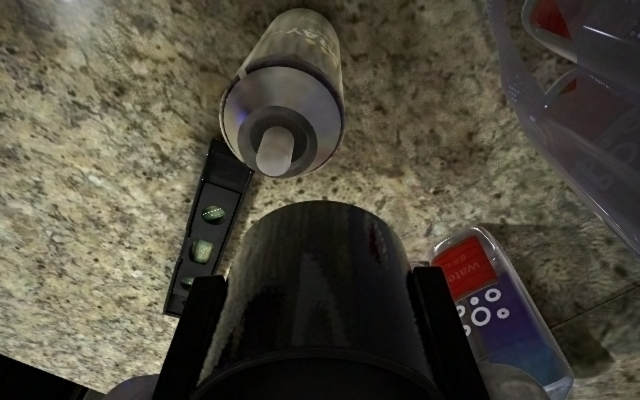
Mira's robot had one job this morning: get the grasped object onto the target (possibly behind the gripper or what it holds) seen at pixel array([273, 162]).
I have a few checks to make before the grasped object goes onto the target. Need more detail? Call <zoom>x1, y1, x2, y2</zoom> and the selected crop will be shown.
<zoom>100, 20, 480, 400</zoom>
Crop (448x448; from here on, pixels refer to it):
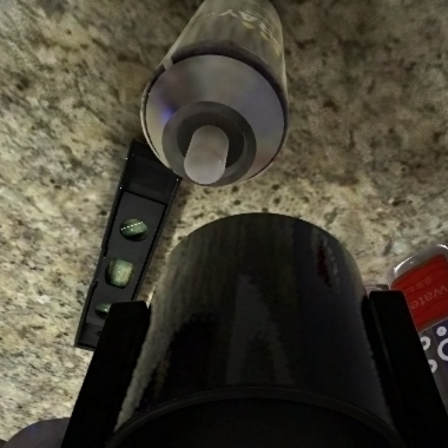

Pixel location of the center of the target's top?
(204, 168)

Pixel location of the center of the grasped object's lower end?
(260, 302)

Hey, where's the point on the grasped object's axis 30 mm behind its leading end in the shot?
(258, 405)

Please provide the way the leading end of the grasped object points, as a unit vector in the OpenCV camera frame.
[0.01, -0.48, 0.87]

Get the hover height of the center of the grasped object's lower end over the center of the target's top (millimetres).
34 mm

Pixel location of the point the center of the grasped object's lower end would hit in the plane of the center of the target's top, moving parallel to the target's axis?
(261, 222)

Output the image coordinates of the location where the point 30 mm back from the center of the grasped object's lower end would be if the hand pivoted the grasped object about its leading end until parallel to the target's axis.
(258, 414)

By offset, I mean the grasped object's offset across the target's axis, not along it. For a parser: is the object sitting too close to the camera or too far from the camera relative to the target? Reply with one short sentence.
It is too far from the camera.

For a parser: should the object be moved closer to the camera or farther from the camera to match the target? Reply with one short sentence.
It should be moved closer to the camera.

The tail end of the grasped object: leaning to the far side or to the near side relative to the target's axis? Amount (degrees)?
Near side, 6°

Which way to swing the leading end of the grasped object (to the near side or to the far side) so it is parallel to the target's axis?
Near side

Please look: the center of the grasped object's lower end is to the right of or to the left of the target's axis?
Right

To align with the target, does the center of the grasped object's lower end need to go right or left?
Left
